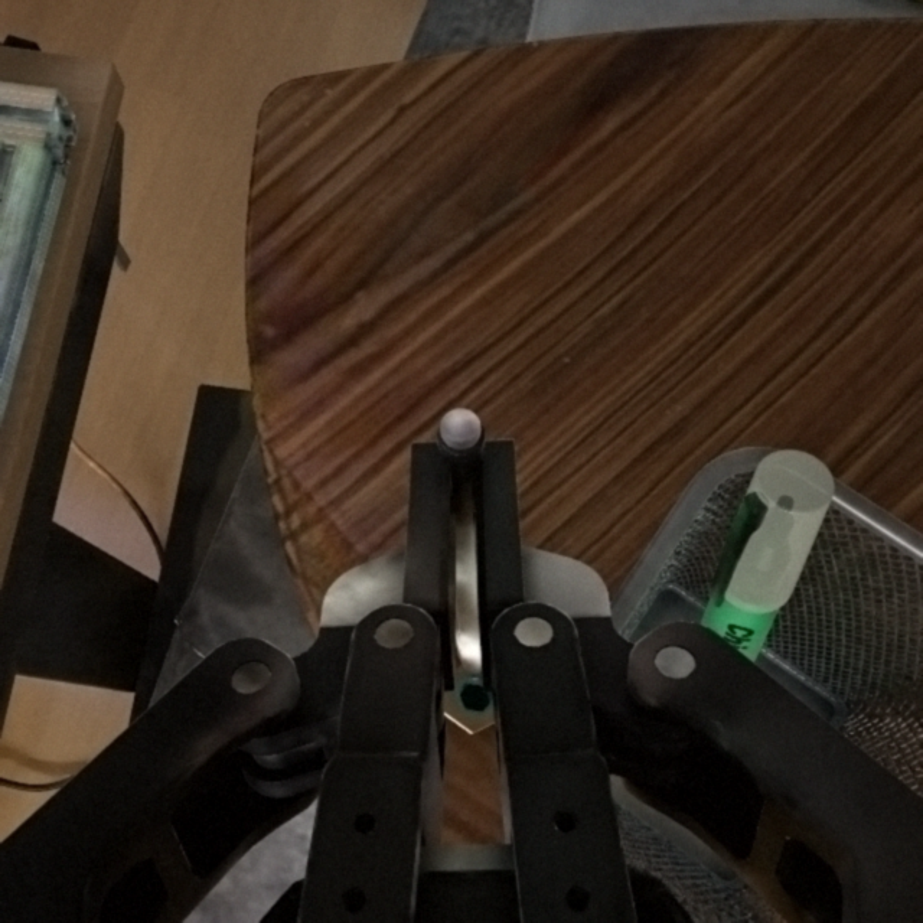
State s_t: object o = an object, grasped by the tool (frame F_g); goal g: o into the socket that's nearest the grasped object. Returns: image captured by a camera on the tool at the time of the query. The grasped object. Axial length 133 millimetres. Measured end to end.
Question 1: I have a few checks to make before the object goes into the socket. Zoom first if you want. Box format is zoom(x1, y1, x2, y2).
zoom(420, 620, 570, 770)
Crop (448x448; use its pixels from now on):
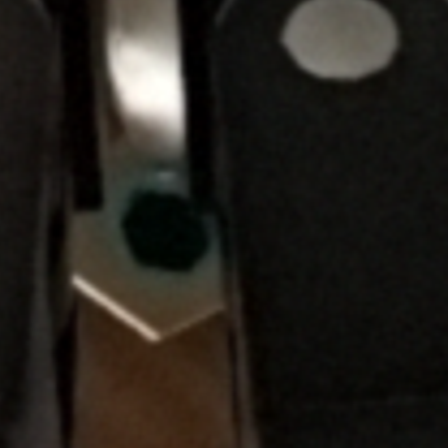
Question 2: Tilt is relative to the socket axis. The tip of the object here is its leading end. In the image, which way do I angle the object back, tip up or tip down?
Tip up
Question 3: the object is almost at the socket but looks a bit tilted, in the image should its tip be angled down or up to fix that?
its tip should be angled up.
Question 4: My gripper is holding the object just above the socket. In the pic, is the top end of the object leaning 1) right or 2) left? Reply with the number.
2
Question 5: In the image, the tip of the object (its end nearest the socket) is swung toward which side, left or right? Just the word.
right
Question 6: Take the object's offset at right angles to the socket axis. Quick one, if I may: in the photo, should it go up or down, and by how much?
Down, 5 mm
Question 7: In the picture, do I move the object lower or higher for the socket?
Move it lower in the picture.
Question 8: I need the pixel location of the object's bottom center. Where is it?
[164, 165]
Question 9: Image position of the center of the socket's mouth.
[169, 222]
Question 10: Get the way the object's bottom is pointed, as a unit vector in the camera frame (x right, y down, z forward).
[0.03, 0.48, 0.88]
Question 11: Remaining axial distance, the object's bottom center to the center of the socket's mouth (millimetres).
Can't tell exactly from nearly end-on: probably 0 to 16 mm. A side view would settle it.
